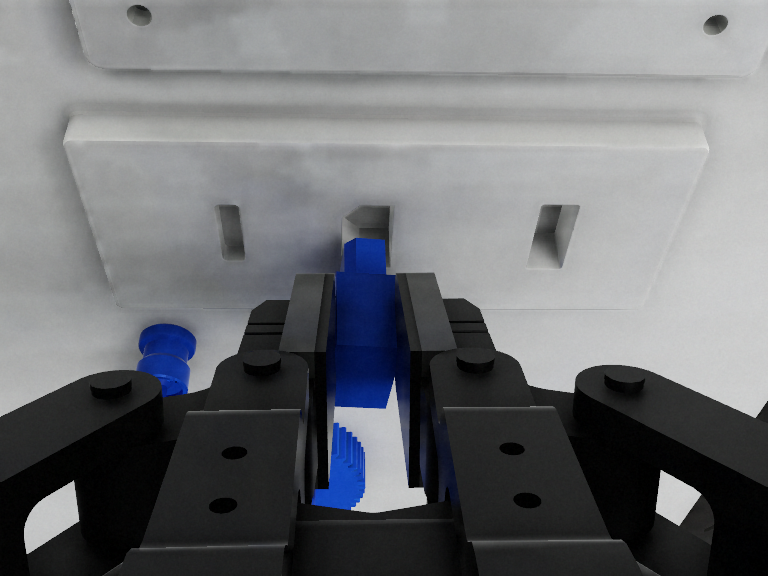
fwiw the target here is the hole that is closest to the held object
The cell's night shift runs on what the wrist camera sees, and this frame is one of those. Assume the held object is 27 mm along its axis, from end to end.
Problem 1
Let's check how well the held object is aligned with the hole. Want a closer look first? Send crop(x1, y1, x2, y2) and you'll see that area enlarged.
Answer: crop(240, 160, 480, 400)
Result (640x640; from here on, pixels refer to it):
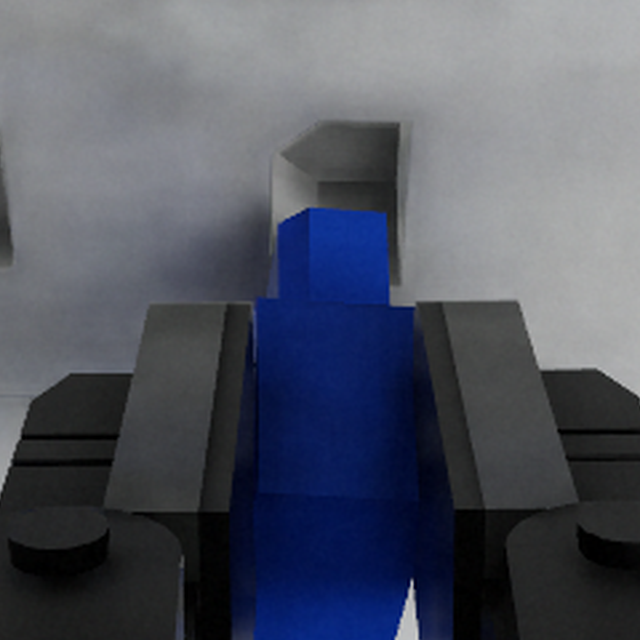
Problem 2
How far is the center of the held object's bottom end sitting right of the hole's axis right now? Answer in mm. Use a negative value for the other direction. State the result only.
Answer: -1.5
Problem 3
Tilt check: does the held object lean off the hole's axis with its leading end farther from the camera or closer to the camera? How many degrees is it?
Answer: 0°
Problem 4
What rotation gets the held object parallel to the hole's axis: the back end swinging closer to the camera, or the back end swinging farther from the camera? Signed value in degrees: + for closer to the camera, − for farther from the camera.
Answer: 0
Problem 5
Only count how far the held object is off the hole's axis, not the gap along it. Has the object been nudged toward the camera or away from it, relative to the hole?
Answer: Away from it
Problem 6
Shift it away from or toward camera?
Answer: Toward
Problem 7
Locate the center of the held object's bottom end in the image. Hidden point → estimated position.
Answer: (320, 280)
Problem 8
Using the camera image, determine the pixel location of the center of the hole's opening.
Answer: (339, 208)
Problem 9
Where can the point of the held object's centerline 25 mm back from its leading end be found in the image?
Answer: (325, 561)
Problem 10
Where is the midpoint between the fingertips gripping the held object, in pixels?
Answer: (335, 479)
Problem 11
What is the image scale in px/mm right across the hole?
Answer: 13.3
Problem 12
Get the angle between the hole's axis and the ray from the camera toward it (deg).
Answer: 49°
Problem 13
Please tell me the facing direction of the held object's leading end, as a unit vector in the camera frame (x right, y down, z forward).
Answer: [-0.03, -0.79, 0.61]
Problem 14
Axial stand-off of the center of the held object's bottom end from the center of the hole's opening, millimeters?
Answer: 4.0 mm
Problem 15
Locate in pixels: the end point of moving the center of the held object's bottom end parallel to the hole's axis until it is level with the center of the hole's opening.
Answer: (320, 240)
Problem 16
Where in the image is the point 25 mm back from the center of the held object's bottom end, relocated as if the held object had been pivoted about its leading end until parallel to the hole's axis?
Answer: (321, 560)
